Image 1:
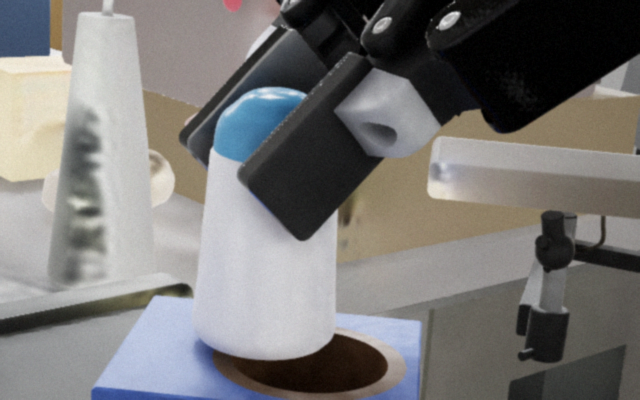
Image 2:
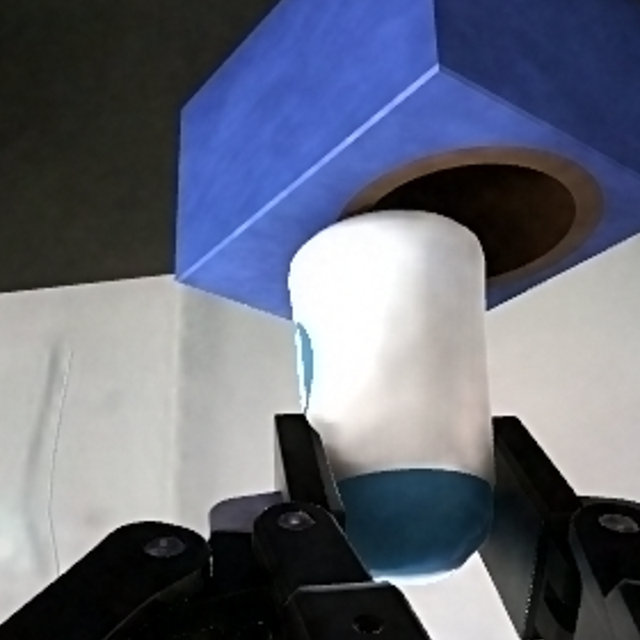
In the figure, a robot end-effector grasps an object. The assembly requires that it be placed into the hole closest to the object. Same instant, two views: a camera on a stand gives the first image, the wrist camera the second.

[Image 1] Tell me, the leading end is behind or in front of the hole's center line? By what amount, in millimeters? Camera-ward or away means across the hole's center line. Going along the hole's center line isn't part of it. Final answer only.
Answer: 9 mm behind
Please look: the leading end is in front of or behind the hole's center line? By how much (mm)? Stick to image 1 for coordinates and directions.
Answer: 9 mm behind
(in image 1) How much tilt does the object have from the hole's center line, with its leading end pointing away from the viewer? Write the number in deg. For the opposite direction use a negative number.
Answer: 1
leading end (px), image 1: (262, 334)
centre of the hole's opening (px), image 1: (309, 359)
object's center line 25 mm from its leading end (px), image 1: (269, 236)
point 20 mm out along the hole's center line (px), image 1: (315, 278)
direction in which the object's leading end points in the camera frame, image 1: [-0.08, 0.95, 0.29]
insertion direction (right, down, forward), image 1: [-0.07, 0.96, 0.27]
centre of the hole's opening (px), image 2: (463, 229)
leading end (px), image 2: (383, 257)
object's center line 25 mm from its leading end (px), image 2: (393, 382)
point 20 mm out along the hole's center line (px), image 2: (472, 330)
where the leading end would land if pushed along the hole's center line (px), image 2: (383, 247)
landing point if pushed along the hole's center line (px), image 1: (262, 342)
